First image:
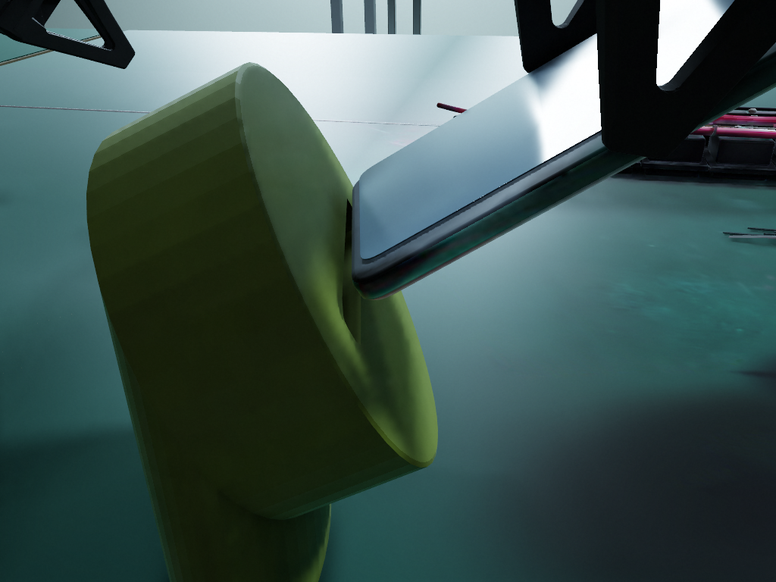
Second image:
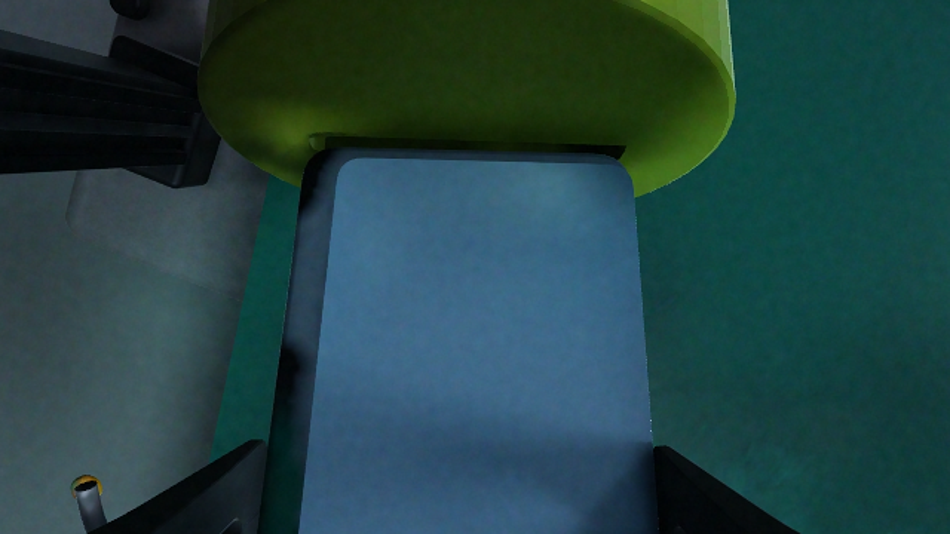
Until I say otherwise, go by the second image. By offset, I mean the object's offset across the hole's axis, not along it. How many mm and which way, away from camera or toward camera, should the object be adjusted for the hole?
7 mm away from the camera.
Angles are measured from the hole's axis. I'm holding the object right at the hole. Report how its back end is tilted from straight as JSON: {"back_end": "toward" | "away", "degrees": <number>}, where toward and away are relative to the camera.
{"back_end": "toward", "degrees": 5}
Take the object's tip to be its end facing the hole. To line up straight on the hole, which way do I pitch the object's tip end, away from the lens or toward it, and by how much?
Toward the lens, 5°
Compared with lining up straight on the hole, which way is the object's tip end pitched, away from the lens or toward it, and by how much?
Away from the lens, 5°
